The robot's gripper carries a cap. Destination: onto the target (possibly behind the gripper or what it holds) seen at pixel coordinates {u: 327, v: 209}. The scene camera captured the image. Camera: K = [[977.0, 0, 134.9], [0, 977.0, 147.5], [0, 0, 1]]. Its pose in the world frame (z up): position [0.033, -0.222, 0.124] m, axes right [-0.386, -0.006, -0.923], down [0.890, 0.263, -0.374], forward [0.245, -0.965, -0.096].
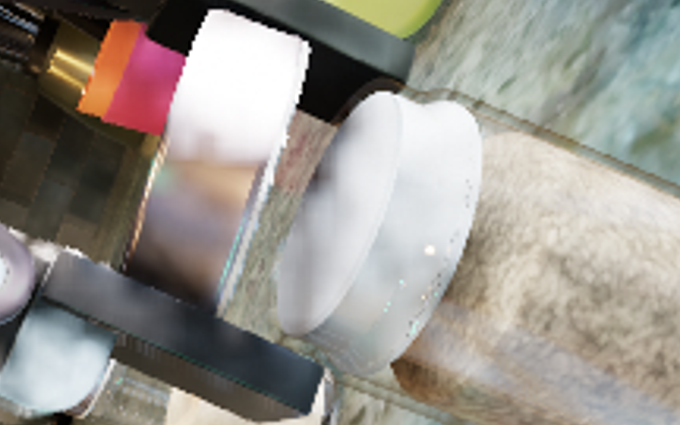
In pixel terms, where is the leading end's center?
(258, 193)
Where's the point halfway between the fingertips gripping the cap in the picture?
(353, 245)
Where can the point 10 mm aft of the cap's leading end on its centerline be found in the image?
(191, 171)
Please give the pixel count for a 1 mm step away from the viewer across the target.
2.2
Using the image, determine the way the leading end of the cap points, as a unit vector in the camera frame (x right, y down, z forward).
[0.95, 0.31, -0.08]
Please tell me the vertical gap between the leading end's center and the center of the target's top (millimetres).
9.3 mm
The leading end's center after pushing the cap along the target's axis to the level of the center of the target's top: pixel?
(318, 217)
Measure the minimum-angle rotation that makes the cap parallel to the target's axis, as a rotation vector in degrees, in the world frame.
[-9, -6, 0]
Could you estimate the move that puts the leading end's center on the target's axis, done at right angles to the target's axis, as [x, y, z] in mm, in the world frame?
[-2.2, 2.2, 0.0]
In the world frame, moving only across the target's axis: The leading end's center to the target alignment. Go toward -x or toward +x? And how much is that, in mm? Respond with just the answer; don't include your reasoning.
-x, 2.2 mm
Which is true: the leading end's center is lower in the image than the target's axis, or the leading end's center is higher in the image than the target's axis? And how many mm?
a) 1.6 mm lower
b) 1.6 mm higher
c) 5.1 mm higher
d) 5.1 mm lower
a
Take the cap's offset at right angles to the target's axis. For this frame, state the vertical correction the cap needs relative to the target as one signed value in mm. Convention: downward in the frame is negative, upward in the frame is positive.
+1.6 mm
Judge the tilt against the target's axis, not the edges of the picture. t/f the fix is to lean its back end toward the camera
true
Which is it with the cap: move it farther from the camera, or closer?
Move it closer to the camera, 2.7 mm.
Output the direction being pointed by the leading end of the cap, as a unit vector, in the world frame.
[-0.11, 0.16, -0.98]
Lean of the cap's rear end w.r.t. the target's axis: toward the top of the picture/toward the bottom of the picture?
Down
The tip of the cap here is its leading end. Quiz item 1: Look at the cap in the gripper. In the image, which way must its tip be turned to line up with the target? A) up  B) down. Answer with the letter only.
B
